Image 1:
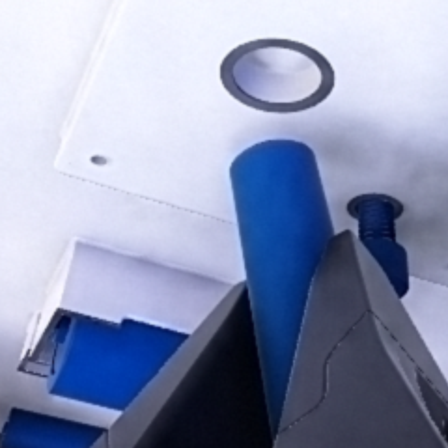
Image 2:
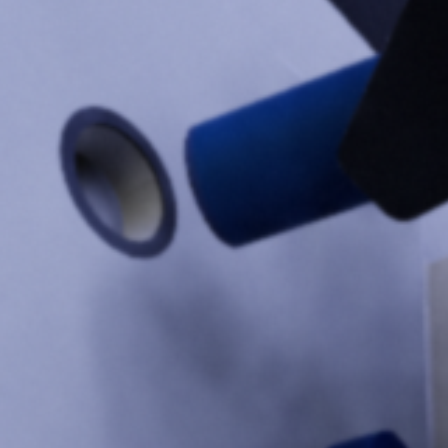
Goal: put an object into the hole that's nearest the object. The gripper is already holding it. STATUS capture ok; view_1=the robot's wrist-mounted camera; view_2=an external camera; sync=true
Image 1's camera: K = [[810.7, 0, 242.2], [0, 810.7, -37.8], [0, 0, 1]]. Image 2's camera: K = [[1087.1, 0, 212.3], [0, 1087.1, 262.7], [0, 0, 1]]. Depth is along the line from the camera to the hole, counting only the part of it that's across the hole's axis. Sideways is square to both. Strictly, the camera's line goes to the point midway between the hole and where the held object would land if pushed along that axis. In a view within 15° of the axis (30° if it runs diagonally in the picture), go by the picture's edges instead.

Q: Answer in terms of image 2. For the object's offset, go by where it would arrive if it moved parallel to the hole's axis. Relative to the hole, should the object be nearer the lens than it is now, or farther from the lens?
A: Farther
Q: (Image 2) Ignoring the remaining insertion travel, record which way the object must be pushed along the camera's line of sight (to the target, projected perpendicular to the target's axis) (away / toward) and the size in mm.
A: Away, 3.6 mm
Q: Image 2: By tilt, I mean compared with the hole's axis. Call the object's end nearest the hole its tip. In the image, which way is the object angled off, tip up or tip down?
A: Tip up
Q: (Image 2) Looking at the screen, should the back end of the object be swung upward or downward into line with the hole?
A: upward
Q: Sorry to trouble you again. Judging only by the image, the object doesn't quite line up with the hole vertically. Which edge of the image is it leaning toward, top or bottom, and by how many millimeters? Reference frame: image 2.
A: Bottom, 6.2 mm
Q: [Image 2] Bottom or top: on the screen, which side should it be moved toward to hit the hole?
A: top
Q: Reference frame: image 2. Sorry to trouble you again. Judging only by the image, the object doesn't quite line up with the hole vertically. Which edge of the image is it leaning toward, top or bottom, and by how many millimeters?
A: Bottom, 6.2 mm
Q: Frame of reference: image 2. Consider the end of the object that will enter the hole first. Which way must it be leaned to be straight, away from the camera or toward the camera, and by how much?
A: Away from the camera, 12°
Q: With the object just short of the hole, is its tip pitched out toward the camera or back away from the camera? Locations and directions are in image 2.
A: Out toward the camera
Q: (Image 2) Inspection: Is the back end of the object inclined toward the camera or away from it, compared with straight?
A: The back end is inclined 12° away from the camera.
